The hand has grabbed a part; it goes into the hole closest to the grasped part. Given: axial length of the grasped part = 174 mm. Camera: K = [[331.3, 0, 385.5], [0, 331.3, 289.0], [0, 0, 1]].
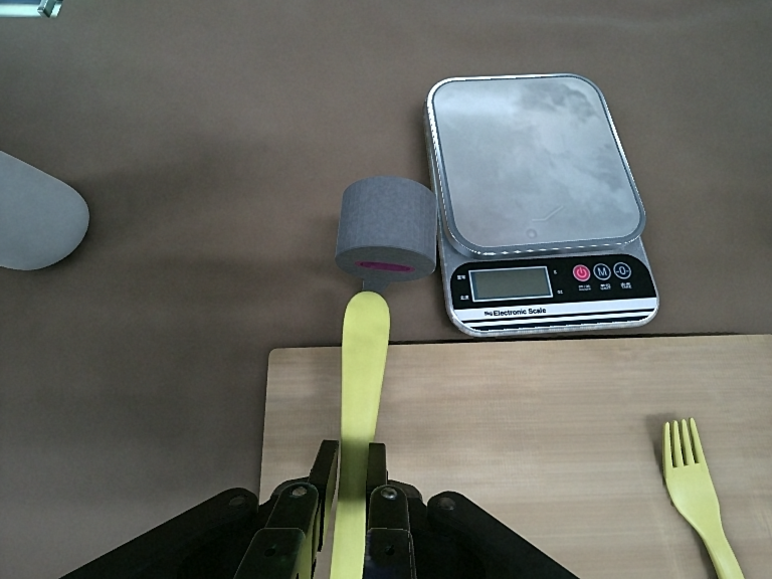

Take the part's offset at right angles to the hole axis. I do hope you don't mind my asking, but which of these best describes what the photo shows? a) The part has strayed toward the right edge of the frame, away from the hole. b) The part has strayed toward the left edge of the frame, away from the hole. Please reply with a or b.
b

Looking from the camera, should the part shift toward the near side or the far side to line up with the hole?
Near side

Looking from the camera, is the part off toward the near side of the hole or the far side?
Far side

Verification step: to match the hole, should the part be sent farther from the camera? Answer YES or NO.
NO
